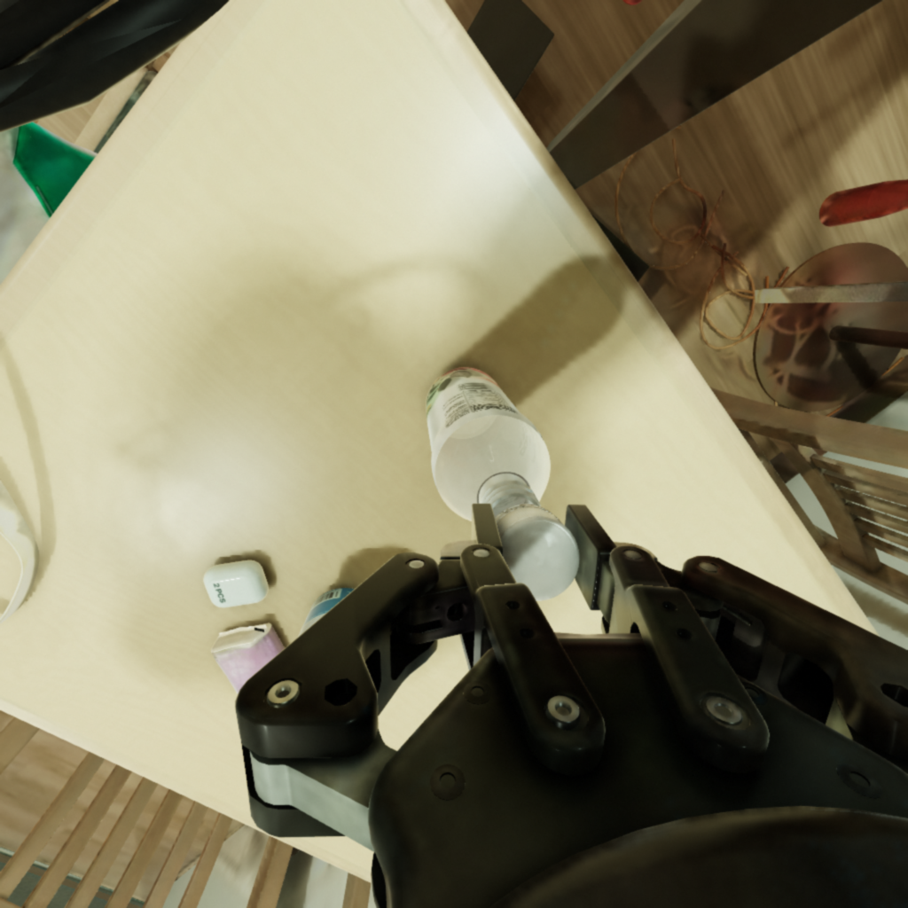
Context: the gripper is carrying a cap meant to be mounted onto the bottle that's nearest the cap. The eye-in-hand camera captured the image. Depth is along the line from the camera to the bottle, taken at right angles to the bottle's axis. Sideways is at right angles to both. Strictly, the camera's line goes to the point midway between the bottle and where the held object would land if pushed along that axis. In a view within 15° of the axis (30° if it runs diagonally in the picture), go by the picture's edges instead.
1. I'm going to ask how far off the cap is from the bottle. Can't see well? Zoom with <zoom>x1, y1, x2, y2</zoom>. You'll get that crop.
<zoom>440, 480, 600, 640</zoom>
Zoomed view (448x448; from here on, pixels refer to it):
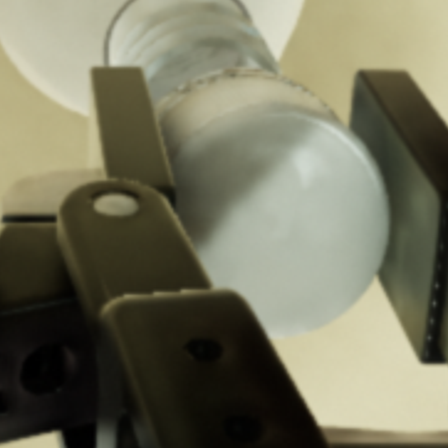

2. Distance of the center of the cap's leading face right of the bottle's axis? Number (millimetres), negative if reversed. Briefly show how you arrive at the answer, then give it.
Leading end at [239, 180], bottle at [206, 109]
Gap along the axis ≈ 20.8 mm
Pushed straight on, it lands at [207, 108]
Its miss has a component of 1.1 px right
Scale that way ≈ 6.34 px/mm
Offset = 1.1 / 6.34 = 0.2 mm
=> 0.2

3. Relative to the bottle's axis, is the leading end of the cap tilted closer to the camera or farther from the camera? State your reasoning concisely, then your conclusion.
If it were straight, the cap would be seen about 36° from end-on
It's seen about 16° from end-on
Its rear end leans 36 - 16 = 20° closer to the camera, so its leading end points farther from the camera
=> farther
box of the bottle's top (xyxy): [127, 37, 283, 177]
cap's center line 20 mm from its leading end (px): [268, 215]
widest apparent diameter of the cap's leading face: 228 px
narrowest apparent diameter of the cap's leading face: 225 px
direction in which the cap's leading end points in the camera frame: [-0.02, -0.01, 1.00]
